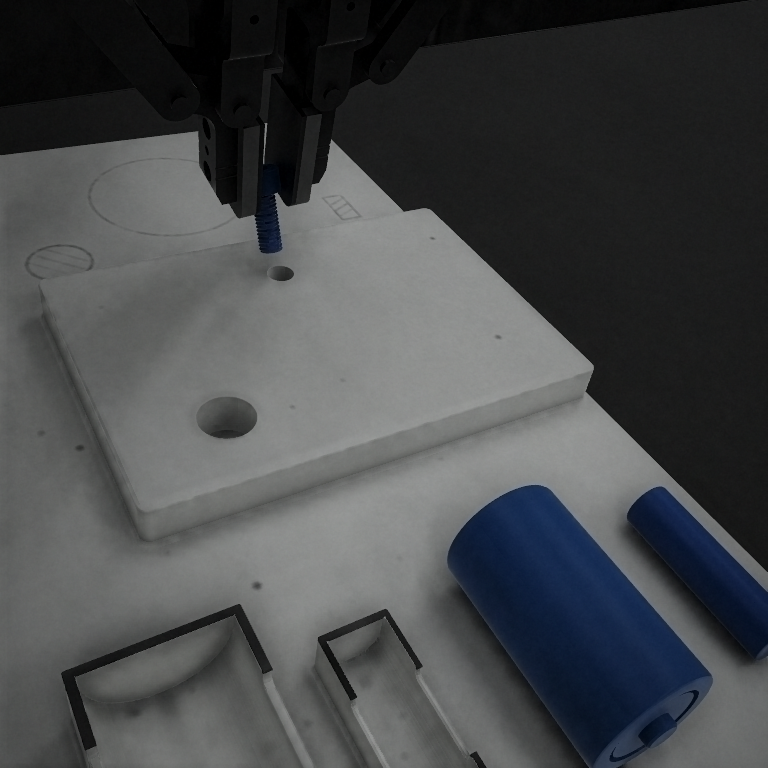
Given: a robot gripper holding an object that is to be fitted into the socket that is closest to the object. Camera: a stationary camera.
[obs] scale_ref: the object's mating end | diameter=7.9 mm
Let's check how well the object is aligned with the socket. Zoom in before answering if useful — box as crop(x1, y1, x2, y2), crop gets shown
crop(200, 170, 340, 310)
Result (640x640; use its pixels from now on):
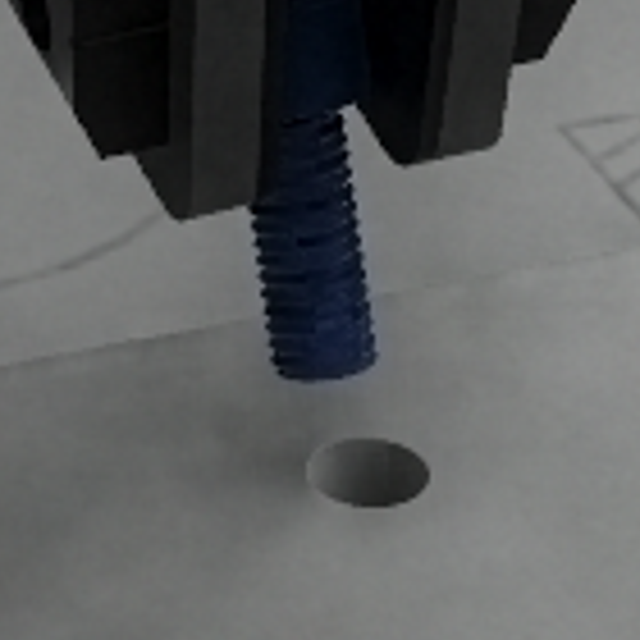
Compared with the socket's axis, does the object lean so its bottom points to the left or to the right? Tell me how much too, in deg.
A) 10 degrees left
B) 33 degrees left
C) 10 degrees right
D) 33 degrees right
C
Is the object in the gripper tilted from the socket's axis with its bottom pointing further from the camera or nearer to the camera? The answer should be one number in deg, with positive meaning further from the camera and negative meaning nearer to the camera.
-16
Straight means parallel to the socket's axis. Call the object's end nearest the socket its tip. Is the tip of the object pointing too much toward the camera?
Yes
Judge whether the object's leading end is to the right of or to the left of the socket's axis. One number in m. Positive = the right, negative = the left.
-0.004
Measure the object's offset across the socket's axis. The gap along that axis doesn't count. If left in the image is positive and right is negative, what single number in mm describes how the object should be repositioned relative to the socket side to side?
-4 mm
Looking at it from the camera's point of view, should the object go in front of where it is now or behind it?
front
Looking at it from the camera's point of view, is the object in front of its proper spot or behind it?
behind
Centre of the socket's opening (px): [368, 471]
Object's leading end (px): [325, 364]
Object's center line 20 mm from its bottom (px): [287, 99]
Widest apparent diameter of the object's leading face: 107 px
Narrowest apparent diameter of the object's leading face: 32 px
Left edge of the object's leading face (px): [271, 370]
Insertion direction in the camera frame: [-0.12, 0.74, 0.66]
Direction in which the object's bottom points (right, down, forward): [0.08, 0.89, 0.45]
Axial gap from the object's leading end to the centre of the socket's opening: 0.008 m
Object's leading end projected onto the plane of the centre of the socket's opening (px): [321, 452]
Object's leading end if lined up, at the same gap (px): [373, 383]
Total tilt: 19 degrees
